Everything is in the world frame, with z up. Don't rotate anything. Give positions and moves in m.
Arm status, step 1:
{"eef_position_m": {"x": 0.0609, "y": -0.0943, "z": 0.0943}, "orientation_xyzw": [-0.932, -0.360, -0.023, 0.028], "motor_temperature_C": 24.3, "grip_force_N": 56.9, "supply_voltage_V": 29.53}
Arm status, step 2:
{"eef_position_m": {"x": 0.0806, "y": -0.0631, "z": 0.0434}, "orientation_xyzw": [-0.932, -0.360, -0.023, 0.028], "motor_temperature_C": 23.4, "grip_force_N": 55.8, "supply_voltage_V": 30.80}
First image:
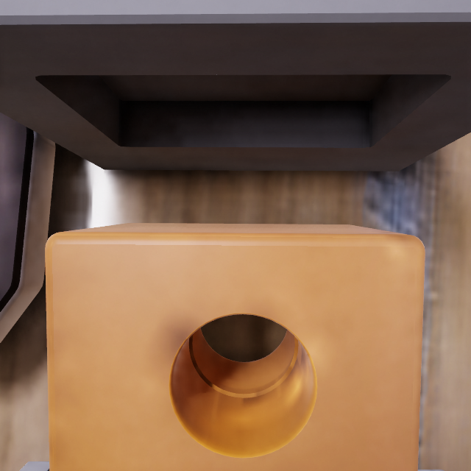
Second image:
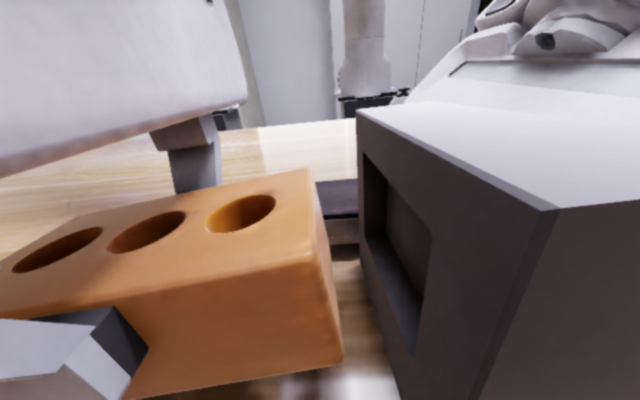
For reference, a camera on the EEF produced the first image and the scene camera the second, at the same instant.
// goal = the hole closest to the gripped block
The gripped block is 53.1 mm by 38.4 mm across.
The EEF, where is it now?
{"x": 0.0806, "y": -0.0631, "z": 0.0434}
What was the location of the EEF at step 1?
{"x": 0.0609, "y": -0.0943, "z": 0.0943}
